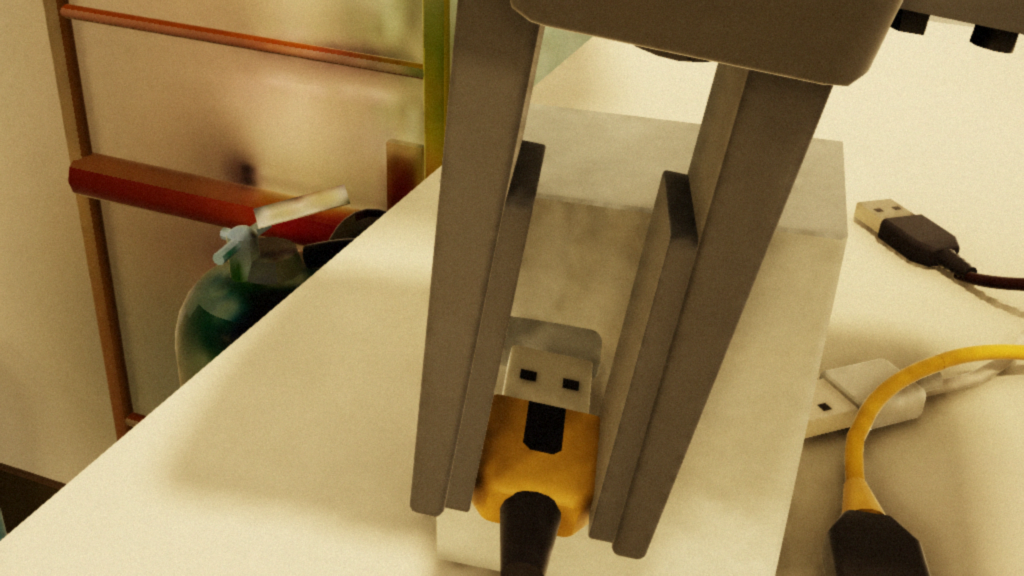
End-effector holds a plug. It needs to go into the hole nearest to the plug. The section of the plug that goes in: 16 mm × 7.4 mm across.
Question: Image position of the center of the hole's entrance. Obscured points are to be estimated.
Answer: [541, 347]
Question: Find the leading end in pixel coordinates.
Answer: [549, 363]
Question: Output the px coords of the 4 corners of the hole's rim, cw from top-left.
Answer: [485, 311], [603, 330], [598, 382], [483, 362]
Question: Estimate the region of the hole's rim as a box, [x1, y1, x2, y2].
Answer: [483, 311, 603, 382]
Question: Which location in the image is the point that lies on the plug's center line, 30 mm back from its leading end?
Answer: [529, 518]
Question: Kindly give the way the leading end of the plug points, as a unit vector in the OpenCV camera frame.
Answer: [0.11, -0.58, 0.81]
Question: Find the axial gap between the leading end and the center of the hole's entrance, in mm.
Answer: 2.9 mm
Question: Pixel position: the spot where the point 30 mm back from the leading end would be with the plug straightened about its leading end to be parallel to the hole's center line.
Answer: [498, 493]
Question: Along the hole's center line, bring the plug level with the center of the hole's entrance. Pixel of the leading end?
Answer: [554, 353]
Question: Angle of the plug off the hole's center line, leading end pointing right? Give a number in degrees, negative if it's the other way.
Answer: -9
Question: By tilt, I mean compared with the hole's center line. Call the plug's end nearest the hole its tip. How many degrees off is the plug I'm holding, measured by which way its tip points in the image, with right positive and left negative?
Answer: -9°
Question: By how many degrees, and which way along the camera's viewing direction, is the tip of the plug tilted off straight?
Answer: 4° toward the camera
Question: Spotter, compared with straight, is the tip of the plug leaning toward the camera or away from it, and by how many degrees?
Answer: Toward the camera, 4°
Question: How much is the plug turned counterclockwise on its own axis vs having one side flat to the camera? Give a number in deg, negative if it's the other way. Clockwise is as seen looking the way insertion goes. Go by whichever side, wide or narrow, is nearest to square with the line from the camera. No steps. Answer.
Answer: -6
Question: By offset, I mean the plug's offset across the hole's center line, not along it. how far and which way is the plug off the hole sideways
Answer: 2.0 mm right
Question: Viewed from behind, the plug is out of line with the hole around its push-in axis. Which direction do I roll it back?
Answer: Counterclockwise
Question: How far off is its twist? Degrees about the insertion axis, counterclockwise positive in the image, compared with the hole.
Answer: -10
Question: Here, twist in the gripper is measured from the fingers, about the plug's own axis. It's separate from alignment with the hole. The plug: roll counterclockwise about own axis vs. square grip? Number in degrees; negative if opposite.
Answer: -1
